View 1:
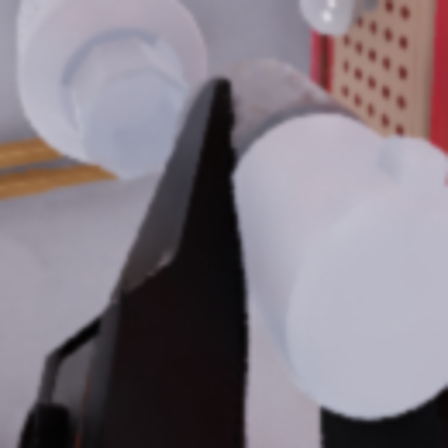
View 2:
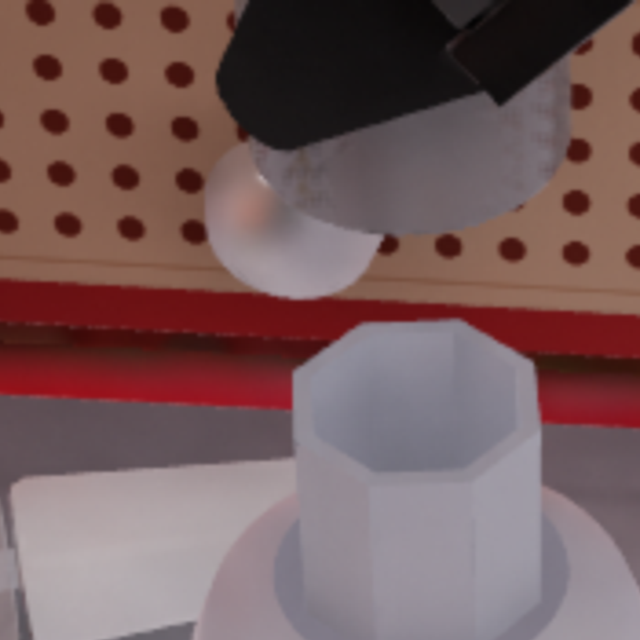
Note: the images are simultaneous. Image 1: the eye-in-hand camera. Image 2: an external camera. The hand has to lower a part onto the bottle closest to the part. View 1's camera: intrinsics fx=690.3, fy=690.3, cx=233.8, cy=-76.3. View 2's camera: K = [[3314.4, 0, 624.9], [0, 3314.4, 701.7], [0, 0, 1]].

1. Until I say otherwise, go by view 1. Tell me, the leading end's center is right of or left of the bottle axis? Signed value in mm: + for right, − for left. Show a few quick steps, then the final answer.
Leading end at [248, 134], bottle at [138, 122]
Gap along the axis ≈ 13.2 mm
Pushed straight on, it lands at [224, 104]
Its miss has a component of 86.6 px right
Scale that way ≈ 5.7 px/mm
Offset = 86.6 / 5.7 = 15.2 mm
Final answer: 15.2

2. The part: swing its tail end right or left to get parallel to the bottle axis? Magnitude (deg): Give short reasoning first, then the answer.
Leading end at [248, 134]
30 mm back along its center line: [331, 229]
If it were straight, that would be at [331, 234]
The difference has a component of 0.4 px right
At about 7.98 px/mm, that's 0.4 / 7.98 = 0.1 mm
Its tail end leans asin(0.1 / 30) = 0° that way
Final answer: 0 degrees

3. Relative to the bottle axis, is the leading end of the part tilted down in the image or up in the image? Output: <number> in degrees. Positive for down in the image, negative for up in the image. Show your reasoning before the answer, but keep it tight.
Leading end at [248, 134]
30 mm back along its center line: [331, 229]
If it were straight, that would be at [331, 234]
The difference has a component of 5.1 px up in the image
At about 8.15 px/mm, that's 5.1 / 8.15 = 0.6 mm
Its tail end leans asin(0.6 / 30) = 1° that way, so its leading end points down in the image
Final answer: 1

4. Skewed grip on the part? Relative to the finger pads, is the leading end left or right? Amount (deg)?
0 degrees

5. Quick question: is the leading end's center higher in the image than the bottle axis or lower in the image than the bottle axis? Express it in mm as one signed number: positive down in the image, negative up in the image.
-1.4

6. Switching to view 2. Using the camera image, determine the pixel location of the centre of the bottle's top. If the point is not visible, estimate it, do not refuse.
[415, 400]

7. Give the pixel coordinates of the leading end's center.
[410, 140]

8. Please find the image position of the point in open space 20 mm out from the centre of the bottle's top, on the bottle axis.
[408, 193]

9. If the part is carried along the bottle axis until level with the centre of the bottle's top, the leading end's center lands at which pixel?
[415, 274]
